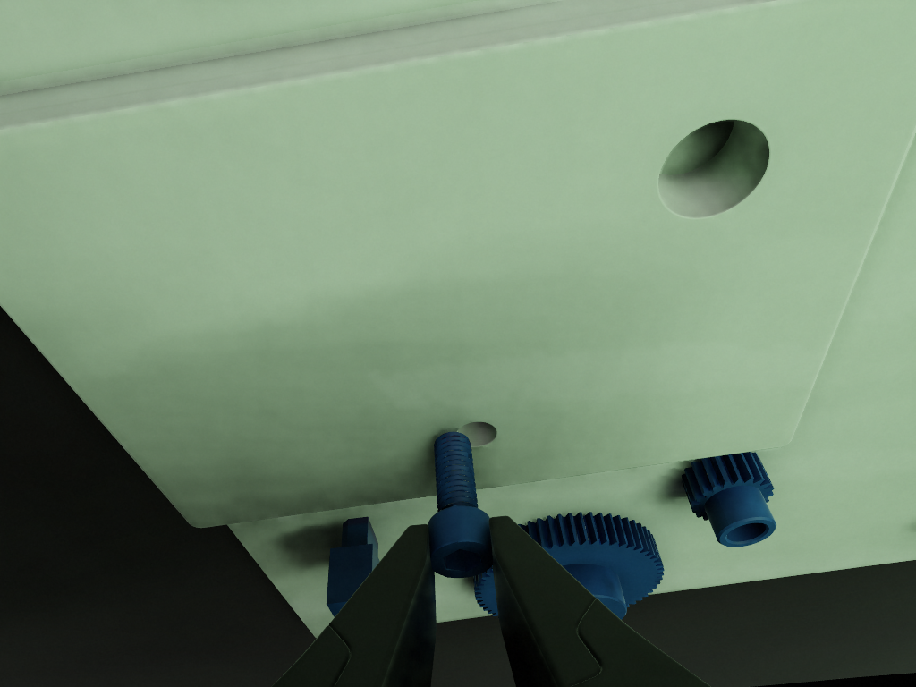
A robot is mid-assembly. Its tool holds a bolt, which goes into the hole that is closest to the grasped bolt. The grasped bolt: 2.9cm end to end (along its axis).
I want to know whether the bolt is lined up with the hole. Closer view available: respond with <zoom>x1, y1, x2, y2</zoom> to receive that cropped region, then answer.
<zoom>340, 370, 570, 600</zoom>
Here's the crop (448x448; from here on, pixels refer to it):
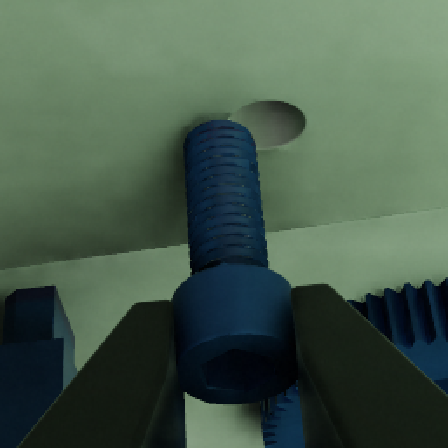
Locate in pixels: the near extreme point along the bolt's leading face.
(216, 119)
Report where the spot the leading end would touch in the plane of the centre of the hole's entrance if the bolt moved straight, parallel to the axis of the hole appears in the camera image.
(218, 129)
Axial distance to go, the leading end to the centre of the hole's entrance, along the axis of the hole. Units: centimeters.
0.20 cm
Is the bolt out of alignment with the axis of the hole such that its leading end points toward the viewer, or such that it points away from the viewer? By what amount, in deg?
away, 5°
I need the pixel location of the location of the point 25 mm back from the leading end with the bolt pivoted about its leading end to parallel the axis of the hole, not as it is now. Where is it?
(237, 349)
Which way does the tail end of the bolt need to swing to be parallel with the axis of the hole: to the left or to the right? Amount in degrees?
0°
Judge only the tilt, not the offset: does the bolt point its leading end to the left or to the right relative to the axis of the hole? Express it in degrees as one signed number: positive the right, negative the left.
0
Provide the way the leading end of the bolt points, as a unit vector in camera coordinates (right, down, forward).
[-0.08, -0.64, 0.76]
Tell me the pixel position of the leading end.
(219, 143)
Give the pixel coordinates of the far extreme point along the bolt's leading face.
(222, 167)
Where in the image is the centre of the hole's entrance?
(265, 126)
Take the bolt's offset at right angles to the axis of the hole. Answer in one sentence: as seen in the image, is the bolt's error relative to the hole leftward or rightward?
Its error is leftward.
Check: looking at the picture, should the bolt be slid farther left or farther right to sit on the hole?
Farther right
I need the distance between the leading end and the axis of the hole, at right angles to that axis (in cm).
0.55 cm
